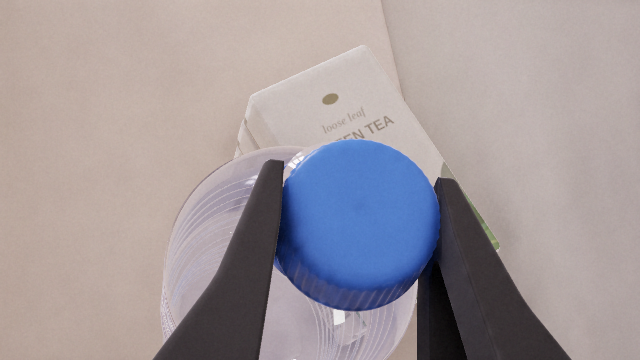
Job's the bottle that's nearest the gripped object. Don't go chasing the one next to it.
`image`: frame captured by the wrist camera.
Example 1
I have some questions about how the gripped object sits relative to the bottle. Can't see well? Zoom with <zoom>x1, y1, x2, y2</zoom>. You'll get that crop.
<zoom>210, 50, 520, 360</zoom>
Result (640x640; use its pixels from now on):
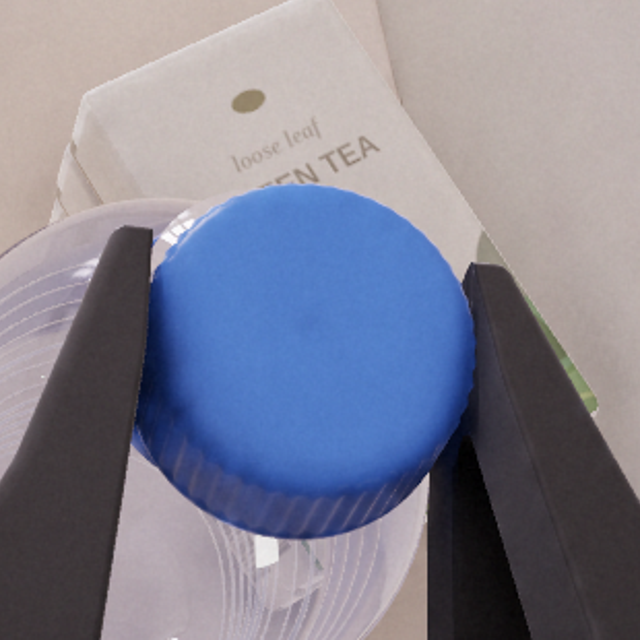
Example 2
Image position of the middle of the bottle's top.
[269, 309]
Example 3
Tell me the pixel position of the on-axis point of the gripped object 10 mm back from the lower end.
[308, 341]
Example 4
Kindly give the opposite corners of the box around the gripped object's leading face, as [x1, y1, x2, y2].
[127, 234, 448, 541]
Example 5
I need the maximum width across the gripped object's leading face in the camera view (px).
326 px
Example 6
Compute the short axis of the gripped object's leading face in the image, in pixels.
300 px
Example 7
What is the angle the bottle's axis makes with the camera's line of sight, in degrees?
24 degrees
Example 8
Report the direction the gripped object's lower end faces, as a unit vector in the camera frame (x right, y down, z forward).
[-0.12, 0.41, 0.91]
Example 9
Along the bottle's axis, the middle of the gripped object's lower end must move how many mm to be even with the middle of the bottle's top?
5.8 mm
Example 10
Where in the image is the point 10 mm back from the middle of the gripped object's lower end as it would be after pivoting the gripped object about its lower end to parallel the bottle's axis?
[318, 347]
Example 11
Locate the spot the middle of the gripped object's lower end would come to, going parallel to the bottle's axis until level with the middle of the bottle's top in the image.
[275, 399]
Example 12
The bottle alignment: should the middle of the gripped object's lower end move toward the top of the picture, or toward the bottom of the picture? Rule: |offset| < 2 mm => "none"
up
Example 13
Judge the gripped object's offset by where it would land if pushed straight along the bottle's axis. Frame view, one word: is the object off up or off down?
down
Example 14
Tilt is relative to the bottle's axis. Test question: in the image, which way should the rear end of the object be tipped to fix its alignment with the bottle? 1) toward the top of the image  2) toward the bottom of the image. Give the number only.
2
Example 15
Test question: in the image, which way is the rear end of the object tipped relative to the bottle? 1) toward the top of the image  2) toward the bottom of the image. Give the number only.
1
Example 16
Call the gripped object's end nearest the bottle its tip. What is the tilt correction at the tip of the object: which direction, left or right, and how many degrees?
Left, 5°
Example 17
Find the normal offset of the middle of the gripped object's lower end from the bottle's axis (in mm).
9.0 mm
